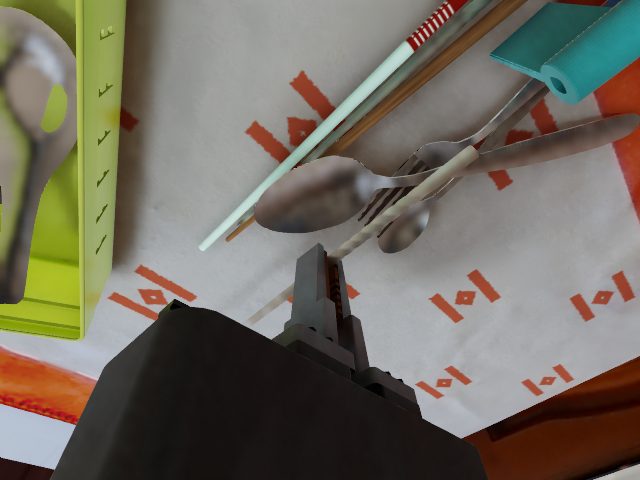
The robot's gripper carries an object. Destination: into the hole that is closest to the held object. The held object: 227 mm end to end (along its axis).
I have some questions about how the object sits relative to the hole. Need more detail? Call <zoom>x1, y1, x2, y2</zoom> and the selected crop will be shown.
<zoom>380, 20, 570, 210</zoom>
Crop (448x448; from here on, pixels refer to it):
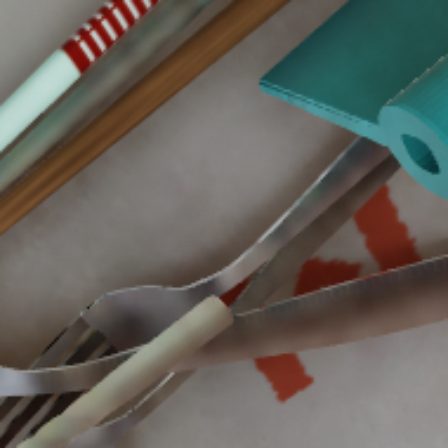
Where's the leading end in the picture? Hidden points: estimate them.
(225, 306)
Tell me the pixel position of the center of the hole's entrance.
(420, 154)
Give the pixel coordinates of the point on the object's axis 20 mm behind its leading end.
(126, 381)
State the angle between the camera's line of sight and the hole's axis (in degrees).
72.4
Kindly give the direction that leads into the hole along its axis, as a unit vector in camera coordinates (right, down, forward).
[0.72, -0.59, -0.37]
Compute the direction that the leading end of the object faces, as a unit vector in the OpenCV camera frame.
[0.72, -0.58, -0.37]
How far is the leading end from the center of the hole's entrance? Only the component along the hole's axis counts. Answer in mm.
33.1 mm
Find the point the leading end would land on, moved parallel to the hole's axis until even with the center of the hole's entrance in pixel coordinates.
(410, 161)
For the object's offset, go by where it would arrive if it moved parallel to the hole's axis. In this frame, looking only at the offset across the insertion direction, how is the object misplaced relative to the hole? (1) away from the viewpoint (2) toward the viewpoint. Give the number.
1
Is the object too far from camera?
Yes
